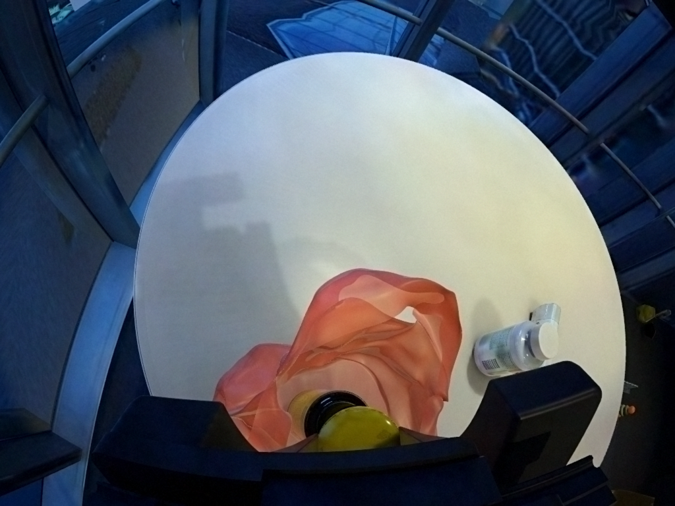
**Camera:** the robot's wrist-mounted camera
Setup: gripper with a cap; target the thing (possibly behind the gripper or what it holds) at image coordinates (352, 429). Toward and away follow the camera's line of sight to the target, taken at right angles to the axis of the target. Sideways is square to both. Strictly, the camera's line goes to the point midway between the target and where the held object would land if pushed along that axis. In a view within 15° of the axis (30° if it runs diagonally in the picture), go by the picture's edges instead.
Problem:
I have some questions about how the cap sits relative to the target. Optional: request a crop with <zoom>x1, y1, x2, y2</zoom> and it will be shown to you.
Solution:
<zoom>260, 336, 430, 506</zoom>
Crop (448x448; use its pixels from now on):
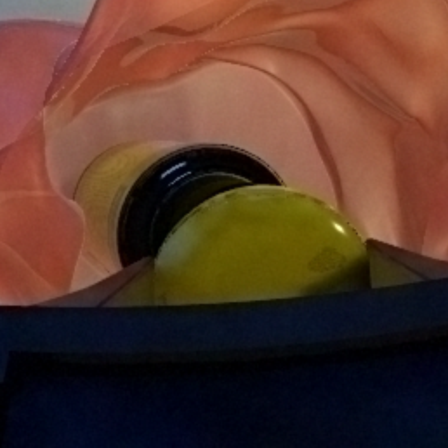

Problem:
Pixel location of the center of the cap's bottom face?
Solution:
(262,284)

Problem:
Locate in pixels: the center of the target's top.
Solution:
(245,246)

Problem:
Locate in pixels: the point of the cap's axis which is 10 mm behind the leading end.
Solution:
(263,295)

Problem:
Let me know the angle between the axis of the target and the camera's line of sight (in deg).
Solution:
22°

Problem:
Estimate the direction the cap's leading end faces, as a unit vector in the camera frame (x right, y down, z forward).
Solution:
[0.05, 0.37, 0.93]

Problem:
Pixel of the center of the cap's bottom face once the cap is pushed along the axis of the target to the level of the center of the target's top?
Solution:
(201,257)

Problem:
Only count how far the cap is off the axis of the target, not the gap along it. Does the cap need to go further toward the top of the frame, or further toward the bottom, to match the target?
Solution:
Further toward the top

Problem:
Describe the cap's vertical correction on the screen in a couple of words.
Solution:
Move it up

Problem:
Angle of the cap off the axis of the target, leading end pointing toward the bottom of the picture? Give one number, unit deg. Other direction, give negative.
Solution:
-10

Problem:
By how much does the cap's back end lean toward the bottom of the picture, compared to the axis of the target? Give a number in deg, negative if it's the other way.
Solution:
10

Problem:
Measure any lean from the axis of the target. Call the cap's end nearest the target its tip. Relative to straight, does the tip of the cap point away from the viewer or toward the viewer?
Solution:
away

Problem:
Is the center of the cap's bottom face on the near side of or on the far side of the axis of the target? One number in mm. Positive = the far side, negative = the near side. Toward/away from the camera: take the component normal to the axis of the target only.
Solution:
-9
